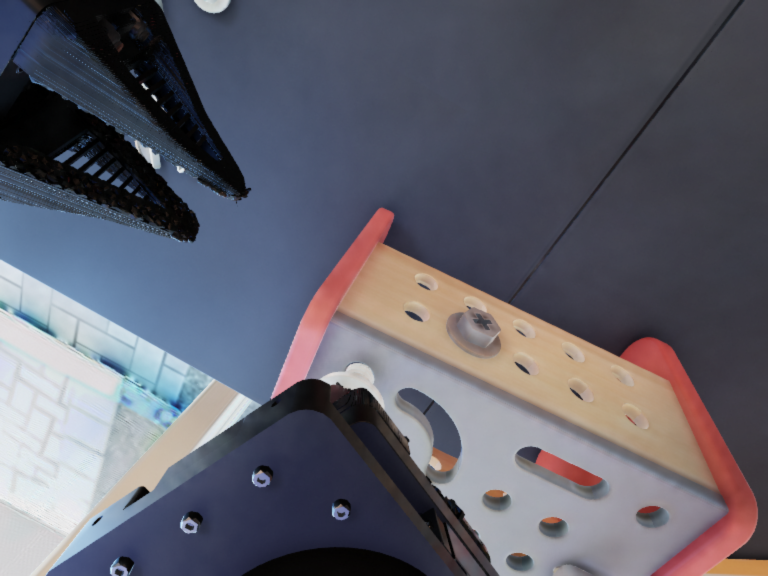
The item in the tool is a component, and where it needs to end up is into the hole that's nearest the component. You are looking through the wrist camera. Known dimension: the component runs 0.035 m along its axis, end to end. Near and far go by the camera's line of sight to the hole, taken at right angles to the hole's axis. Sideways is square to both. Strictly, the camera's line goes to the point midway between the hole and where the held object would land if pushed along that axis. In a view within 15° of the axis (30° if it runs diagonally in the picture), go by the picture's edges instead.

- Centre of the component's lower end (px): (360, 372)
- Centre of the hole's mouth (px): (358, 375)
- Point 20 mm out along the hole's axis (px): (348, 399)
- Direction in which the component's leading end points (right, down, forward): [0.20, -0.39, 0.90]
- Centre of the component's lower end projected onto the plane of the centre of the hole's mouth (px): (361, 368)
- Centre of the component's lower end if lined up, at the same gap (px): (356, 379)
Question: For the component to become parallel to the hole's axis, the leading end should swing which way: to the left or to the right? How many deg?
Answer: Left, 1°
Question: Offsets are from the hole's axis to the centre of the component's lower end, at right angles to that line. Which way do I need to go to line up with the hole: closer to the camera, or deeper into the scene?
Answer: Deeper into the scene.
